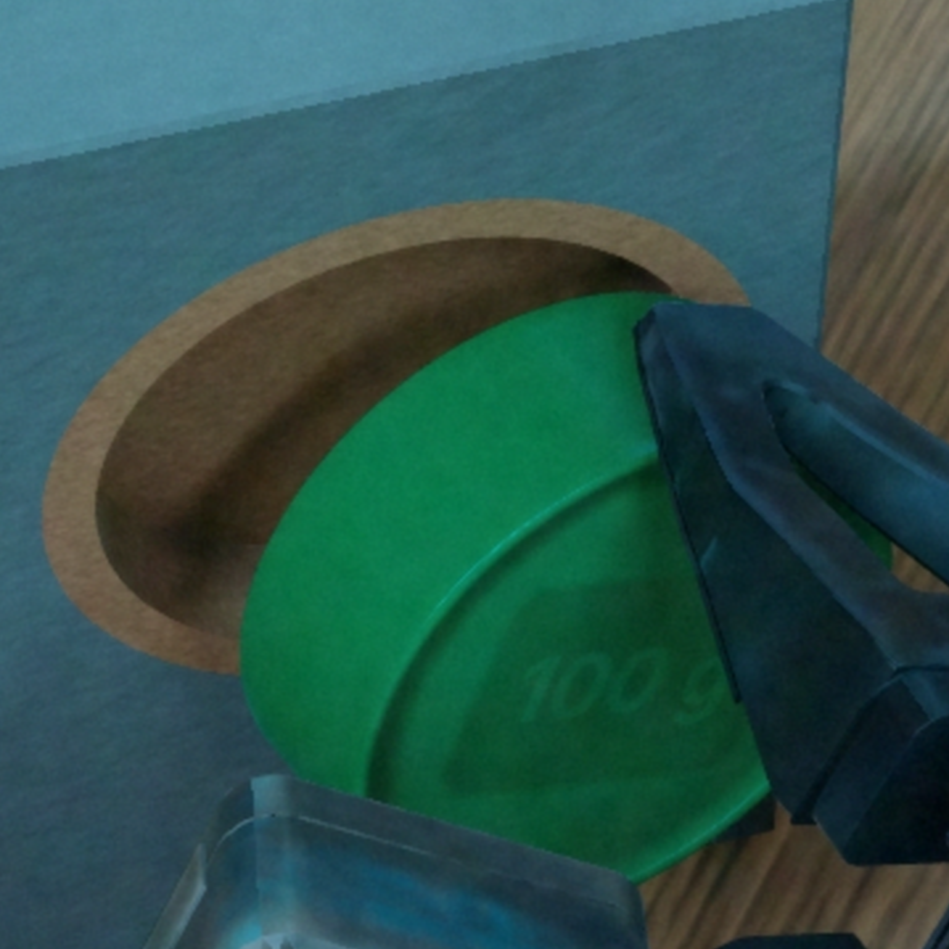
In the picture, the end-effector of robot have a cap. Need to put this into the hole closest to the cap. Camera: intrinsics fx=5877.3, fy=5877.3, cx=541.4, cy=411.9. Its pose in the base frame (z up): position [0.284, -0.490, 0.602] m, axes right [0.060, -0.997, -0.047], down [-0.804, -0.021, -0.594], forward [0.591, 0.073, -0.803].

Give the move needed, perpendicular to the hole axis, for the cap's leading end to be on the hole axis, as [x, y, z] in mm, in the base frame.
[-2.8, 7.8, 5.4]
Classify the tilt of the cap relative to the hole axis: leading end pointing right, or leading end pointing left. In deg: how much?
16.1° left
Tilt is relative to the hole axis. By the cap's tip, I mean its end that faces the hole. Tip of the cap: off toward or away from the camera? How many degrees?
Away, 4.3°
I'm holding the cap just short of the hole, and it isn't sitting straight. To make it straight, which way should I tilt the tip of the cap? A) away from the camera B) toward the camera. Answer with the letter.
B
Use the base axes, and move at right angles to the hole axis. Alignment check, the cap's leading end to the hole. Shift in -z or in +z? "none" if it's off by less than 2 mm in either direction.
+z
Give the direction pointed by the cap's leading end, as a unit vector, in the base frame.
[0.81, 0.57, -0.11]
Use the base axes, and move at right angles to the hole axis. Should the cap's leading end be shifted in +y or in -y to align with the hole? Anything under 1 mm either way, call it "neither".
+y
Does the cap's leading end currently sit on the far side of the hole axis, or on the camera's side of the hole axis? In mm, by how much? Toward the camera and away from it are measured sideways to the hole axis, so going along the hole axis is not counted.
6.5 mm to the far side
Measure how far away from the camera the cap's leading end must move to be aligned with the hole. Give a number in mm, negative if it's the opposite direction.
-6.5
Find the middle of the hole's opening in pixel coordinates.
(406, 448)
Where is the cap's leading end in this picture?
(513, 544)
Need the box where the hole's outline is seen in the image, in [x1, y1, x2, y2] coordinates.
[95, 237, 711, 644]
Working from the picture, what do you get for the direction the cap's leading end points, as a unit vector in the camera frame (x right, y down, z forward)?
[-0.51, -0.60, 0.61]
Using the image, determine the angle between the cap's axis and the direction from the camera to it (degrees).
53.1
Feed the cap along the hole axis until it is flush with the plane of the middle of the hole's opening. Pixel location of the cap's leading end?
(483, 459)
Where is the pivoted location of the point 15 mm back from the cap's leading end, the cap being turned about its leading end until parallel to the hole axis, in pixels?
(552, 655)
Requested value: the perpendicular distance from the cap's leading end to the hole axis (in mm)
9.9
